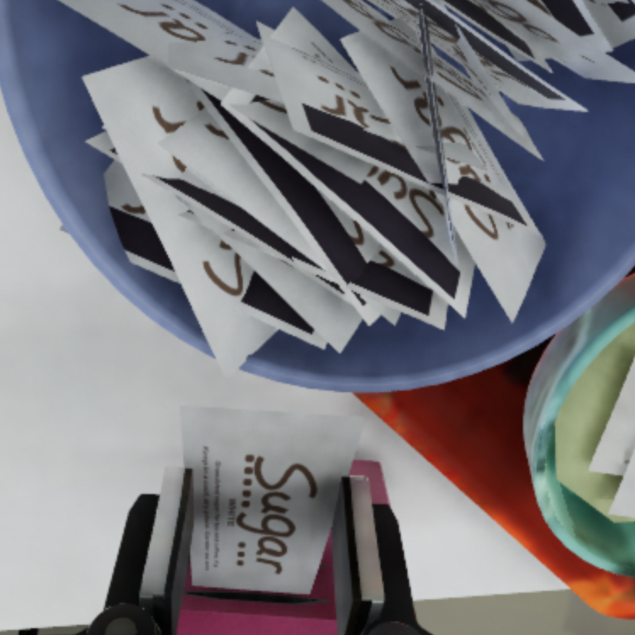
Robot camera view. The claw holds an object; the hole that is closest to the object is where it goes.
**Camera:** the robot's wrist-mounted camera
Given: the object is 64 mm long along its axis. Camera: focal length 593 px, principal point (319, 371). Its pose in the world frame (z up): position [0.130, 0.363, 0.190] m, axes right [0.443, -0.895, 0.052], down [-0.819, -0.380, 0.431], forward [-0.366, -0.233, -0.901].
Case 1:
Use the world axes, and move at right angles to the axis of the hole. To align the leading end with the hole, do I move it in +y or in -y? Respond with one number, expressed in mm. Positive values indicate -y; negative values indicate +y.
0.5

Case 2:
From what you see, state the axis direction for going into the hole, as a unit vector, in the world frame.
[-0.95, -0.32, 0.00]

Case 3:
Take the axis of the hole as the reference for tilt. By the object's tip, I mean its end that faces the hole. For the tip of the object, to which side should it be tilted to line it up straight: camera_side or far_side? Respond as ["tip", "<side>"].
["tip", "camera_side"]

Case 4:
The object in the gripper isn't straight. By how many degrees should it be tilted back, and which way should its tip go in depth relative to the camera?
8°, tip toward the camera

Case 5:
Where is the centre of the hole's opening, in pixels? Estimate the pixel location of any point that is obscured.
(252, 597)

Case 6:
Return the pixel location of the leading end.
(251, 590)

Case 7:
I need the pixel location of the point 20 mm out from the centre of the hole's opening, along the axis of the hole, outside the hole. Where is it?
(259, 542)

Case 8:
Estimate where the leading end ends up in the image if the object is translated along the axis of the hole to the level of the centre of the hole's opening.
(250, 596)

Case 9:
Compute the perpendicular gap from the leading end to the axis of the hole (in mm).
0.6
